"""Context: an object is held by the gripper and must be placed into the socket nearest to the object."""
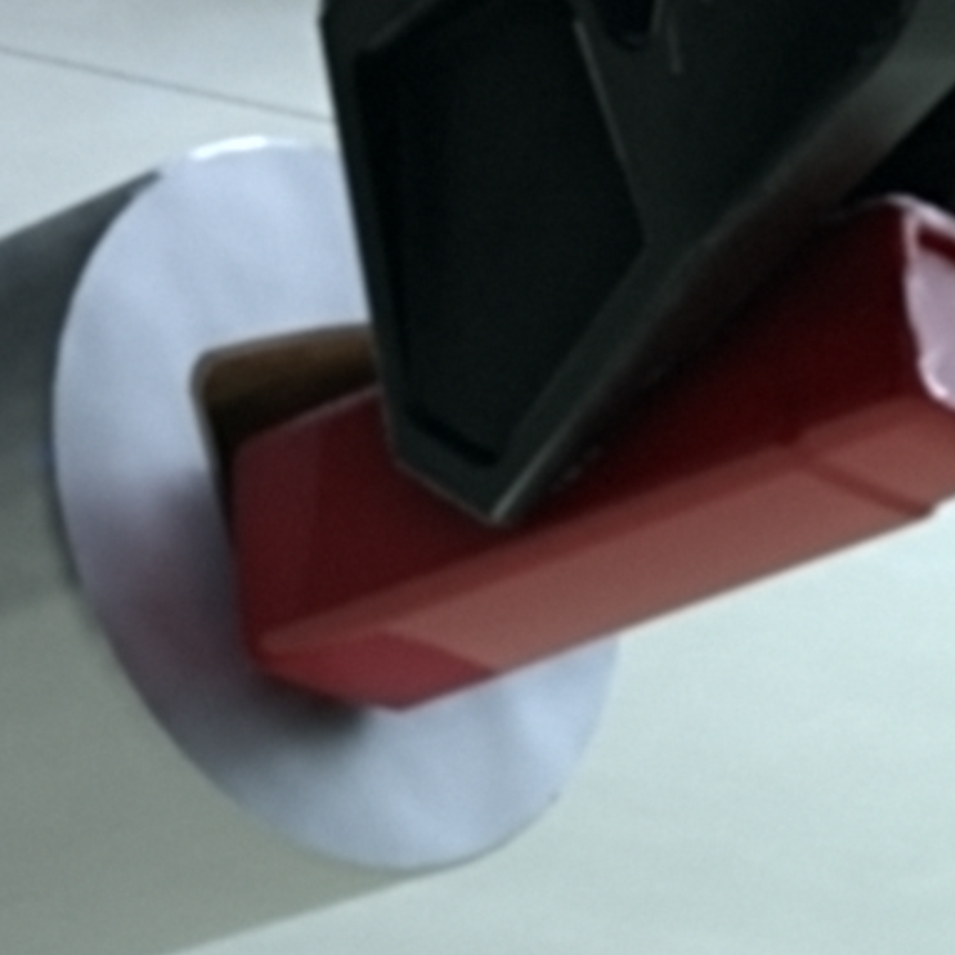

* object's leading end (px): [322, 578]
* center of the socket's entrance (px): [355, 500]
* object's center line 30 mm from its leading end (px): [875, 364]
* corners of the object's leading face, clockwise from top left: [227, 429], [402, 494], [414, 725], [236, 668]
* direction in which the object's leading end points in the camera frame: [-0.84, 0.31, 0.45]
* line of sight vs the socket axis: 46°
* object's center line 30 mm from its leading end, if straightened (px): [833, 393]
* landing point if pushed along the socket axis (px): [302, 585]
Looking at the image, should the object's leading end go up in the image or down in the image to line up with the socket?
up
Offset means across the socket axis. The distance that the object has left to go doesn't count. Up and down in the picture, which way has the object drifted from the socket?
Down
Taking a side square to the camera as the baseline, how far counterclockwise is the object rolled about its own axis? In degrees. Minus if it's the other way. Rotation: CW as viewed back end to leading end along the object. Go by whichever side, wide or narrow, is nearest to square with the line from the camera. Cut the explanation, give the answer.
-28
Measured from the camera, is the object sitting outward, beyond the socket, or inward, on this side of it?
Inward
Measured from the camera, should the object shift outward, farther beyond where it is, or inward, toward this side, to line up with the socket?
Outward
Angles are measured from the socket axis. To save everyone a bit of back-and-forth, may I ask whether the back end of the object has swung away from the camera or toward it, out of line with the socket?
Away
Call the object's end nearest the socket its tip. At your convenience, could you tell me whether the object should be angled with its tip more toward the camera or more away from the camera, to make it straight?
Away
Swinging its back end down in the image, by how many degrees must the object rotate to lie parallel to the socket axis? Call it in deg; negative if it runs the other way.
1
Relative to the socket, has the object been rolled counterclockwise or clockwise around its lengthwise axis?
clockwise
